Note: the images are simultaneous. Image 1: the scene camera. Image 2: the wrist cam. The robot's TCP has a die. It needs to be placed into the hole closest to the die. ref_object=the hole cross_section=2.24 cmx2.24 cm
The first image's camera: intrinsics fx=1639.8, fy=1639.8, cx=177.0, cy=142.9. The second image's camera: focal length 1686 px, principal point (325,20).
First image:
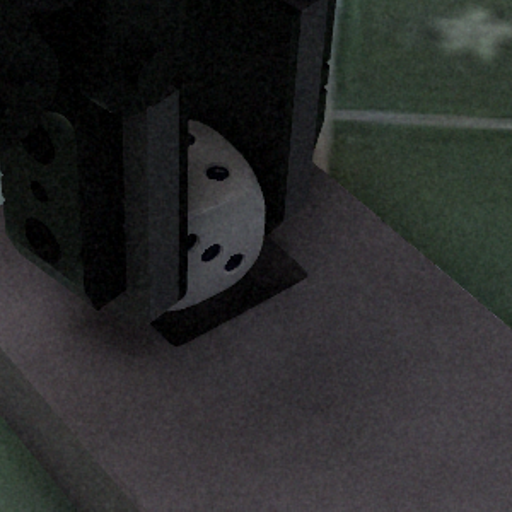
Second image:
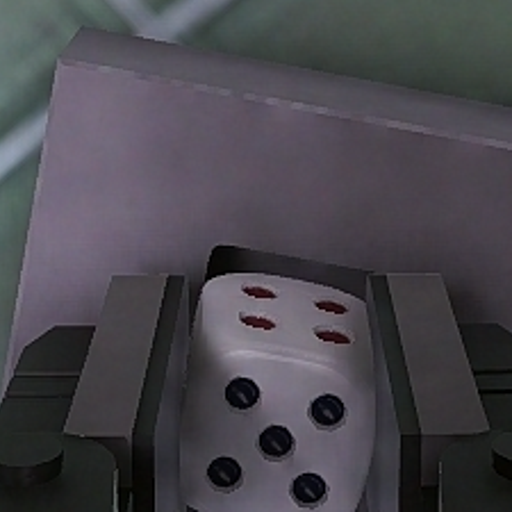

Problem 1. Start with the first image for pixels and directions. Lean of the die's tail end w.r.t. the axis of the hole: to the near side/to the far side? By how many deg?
near side, 1°

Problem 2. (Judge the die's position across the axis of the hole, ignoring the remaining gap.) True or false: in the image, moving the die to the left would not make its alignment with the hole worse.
False

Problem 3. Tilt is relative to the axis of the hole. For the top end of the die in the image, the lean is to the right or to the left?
right

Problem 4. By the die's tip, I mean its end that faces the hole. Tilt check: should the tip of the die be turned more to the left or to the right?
right

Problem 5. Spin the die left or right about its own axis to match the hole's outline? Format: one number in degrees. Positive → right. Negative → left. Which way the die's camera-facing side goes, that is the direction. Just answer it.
1
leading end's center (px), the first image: (172,260)
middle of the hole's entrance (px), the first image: (194,263)
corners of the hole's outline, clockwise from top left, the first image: (80,250), (213,185), (311,275), (174,349)
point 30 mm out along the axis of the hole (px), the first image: (191,89)
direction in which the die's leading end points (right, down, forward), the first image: [-0.03, 0.75, 0.66]
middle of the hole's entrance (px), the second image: (303,370)
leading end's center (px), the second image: (276,358)
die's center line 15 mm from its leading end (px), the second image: (275,430)
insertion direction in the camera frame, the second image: [0.00, -0.18, 0.98]
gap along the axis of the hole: 1.2 mm
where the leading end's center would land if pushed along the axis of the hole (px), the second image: (277,353)
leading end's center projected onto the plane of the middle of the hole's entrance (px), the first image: (172,267)

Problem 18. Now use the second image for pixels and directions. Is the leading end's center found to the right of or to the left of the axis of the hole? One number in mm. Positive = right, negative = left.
-2.7

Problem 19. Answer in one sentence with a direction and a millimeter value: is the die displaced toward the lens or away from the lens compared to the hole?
It is displaced 1.6 mm toward the lens.

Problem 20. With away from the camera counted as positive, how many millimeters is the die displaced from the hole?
-1.6 mm
